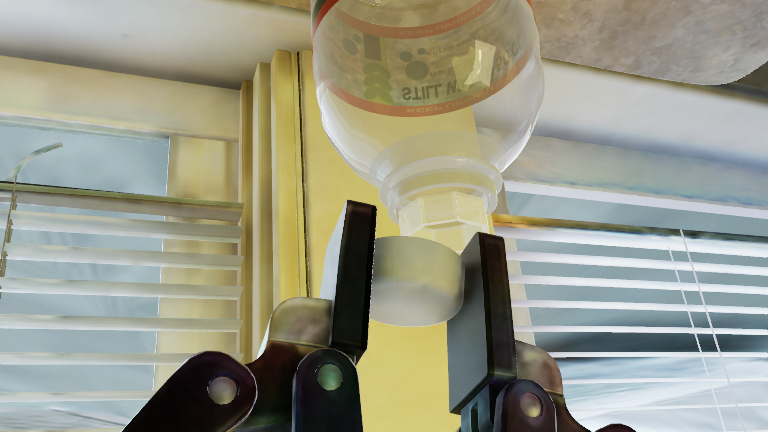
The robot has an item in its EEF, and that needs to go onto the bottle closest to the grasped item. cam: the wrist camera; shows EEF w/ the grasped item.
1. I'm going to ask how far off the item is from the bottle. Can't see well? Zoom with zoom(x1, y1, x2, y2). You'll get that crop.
zoom(270, 50, 610, 390)
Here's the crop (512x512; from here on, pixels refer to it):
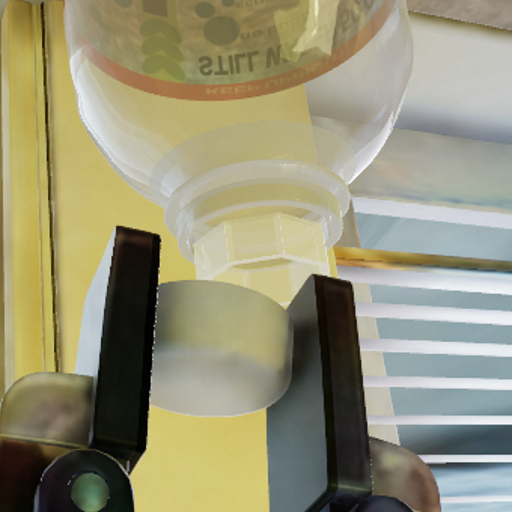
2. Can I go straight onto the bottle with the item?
Not yet. Tilt the item's back end 8° right and 8° away from the camera, pivoting on its leading end. Shift the item 10.3 mm right and 1.7 mm away from the camera. Then guide it straight on.
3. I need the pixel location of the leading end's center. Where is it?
(206, 323)
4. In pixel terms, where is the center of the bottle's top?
(265, 283)
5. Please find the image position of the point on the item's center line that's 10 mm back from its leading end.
(201, 379)
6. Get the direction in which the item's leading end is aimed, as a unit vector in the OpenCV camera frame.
[0.09, -0.84, 0.54]
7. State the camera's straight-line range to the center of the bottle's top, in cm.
16.6 cm
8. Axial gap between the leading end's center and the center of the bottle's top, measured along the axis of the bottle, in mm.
6.6 mm
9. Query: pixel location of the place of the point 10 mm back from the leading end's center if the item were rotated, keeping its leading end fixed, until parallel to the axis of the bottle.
(211, 382)
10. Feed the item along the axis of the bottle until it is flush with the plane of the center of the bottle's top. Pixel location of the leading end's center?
(202, 286)
